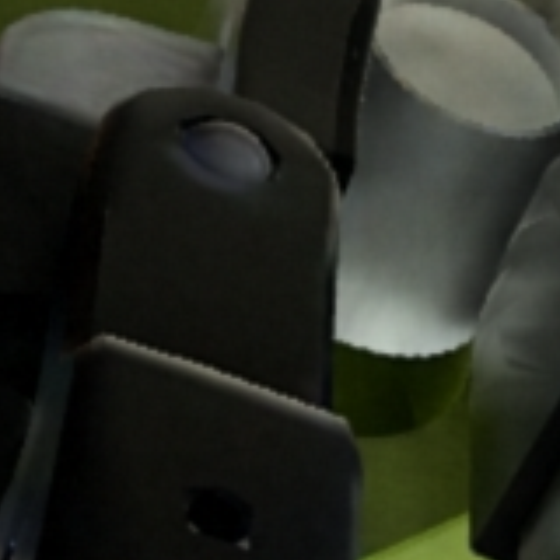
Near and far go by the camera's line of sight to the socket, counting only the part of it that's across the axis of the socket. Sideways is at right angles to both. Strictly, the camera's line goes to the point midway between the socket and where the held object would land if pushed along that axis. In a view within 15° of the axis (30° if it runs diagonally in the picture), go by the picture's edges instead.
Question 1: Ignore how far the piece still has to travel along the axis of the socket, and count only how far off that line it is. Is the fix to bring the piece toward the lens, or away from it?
Away from the lens, 2.6 mm.
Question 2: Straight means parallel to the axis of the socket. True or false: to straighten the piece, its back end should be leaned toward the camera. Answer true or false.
true
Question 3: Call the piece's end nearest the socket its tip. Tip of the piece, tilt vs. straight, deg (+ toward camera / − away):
7°
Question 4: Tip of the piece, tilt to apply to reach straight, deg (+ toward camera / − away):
-7°
